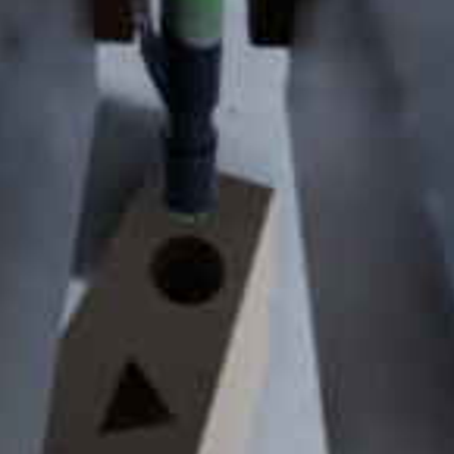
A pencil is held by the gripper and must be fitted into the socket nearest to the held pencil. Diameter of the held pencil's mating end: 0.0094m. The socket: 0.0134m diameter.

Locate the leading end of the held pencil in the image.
[187, 194]
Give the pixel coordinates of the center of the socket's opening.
[187, 268]
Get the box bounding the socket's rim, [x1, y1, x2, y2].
[150, 235, 225, 305]
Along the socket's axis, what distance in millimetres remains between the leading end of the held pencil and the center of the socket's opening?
21 mm
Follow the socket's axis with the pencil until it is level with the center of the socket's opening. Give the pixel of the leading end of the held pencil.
[186, 299]
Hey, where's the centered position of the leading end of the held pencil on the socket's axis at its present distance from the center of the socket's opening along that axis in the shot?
[189, 167]
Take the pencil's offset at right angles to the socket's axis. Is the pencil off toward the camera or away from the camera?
toward the camera
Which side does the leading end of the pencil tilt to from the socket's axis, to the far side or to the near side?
Far side
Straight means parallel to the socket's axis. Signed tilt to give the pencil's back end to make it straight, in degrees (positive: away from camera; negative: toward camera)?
+6°
